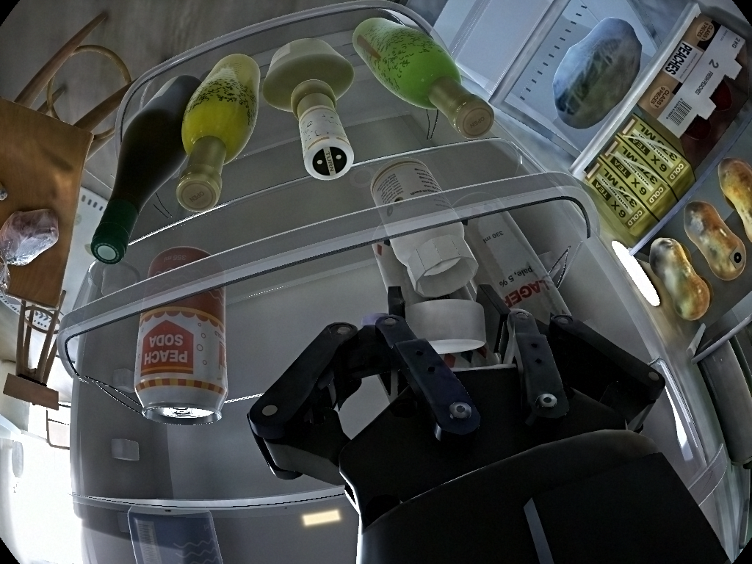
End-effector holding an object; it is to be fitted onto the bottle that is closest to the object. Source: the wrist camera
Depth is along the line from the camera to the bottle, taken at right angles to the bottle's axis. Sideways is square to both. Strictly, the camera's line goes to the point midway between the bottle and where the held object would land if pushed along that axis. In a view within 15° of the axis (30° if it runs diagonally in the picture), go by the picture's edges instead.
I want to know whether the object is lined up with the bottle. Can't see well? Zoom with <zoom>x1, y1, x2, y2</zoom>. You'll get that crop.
<zoom>330, 220, 490, 380</zoom>
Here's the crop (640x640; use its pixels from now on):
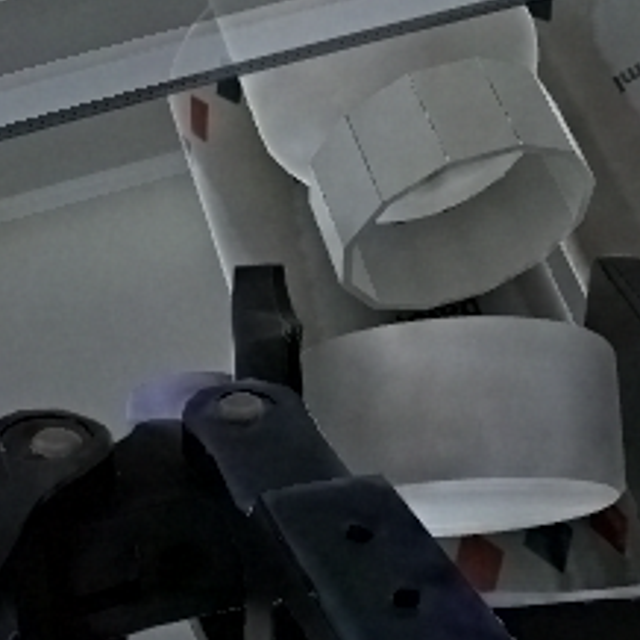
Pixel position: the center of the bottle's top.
[470, 234]
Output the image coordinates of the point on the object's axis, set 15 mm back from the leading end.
[453, 483]
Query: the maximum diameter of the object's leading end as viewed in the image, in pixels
337 px
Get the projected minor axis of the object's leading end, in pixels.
94 px
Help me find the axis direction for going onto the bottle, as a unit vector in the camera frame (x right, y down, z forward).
[-0.25, -0.81, 0.53]
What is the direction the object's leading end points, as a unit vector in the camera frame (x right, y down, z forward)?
[0.00, -0.93, 0.37]
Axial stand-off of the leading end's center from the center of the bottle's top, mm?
17.8 mm
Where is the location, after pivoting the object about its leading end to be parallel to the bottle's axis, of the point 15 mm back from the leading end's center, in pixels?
[486, 472]
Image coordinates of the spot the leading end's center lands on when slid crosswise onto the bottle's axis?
[518, 345]
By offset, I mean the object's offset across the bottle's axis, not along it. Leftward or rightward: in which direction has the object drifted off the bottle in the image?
Leftward
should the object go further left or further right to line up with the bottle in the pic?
further right
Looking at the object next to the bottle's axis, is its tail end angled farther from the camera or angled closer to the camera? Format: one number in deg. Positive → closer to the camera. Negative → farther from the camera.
-5
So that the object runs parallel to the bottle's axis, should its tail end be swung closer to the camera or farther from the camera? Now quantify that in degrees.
closer, 5°
